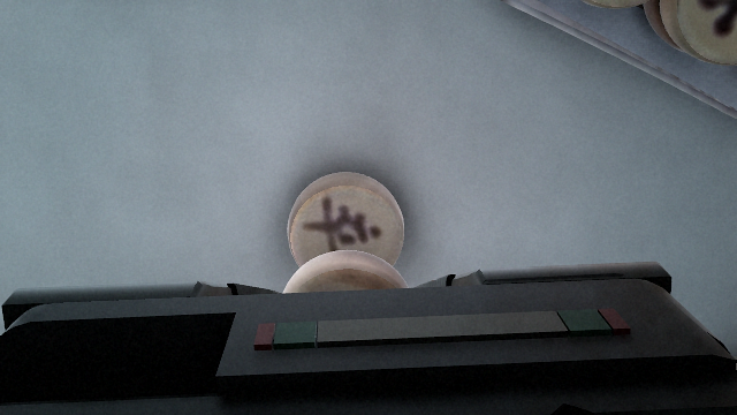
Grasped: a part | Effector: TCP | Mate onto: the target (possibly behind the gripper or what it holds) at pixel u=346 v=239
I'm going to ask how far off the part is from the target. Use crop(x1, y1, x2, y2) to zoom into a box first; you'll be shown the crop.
crop(170, 110, 440, 380)
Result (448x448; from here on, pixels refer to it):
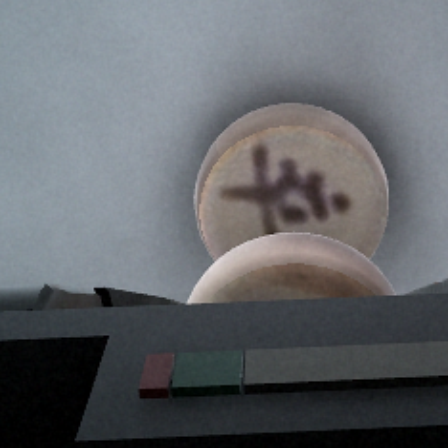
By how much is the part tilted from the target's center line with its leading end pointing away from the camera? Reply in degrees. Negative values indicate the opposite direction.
1
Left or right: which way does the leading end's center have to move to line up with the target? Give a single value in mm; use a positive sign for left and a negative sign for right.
-0.5
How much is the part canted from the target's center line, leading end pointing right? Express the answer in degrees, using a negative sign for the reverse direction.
0
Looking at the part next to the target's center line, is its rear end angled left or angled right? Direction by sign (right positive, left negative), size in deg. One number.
0
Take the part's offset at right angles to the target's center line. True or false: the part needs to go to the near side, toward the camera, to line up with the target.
True
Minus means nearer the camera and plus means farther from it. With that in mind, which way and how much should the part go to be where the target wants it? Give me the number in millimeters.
-3.9 mm
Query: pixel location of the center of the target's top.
(292, 214)
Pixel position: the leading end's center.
(293, 329)
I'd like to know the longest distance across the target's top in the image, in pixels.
191
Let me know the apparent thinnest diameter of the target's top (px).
173
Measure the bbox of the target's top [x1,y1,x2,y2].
[196, 125, 387, 299]
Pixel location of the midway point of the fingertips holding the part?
(293, 360)
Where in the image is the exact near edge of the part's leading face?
(288, 227)
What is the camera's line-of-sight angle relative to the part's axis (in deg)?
26
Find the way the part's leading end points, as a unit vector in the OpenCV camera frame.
[-0.03, -0.33, 0.94]
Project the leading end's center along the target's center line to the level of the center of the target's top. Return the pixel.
(289, 240)
